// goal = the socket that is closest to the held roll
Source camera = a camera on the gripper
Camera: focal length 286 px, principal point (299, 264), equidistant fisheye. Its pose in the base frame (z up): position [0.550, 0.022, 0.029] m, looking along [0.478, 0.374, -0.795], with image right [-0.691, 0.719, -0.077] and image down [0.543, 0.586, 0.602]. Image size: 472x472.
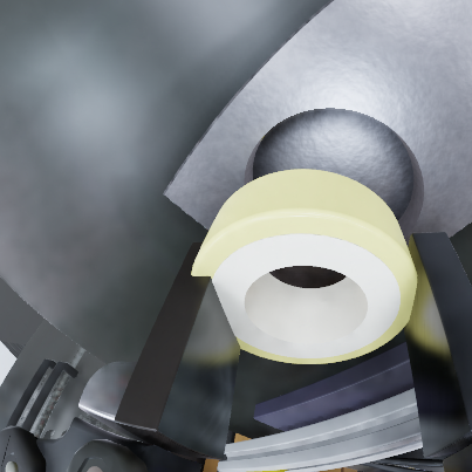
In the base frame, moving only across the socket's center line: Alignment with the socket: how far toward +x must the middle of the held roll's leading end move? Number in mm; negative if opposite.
-10.3
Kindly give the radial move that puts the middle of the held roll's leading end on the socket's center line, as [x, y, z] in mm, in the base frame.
[-10.3, -2.0, 0.0]
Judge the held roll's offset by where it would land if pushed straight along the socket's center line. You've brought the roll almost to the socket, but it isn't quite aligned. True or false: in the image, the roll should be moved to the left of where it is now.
False
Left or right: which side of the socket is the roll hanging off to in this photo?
left
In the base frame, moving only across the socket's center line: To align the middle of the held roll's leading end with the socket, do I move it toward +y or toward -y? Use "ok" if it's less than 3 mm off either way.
ok
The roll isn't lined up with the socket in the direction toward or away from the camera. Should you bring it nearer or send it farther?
Nearer
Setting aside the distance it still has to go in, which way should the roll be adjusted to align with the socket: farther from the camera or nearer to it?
Nearer
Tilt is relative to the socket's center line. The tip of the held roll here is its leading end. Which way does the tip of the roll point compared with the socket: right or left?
Left
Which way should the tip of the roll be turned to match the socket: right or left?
Right
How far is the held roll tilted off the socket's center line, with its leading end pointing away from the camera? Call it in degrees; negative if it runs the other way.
-2.2
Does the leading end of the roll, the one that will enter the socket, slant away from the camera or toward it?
toward
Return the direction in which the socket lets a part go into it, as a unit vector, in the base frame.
[0.00, 0.00, -1.00]
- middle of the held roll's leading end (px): (308, 254)
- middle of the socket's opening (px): (335, 195)
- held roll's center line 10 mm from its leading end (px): (309, 285)
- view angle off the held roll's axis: 37.1 degrees
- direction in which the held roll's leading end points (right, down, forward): [0.01, -0.63, 0.77]
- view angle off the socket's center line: 23.2 degrees
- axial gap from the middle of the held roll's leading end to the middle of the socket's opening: 12.8 mm
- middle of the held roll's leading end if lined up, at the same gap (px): (337, 220)
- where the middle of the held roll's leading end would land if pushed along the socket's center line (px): (311, 225)
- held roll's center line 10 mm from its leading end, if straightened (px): (306, 283)
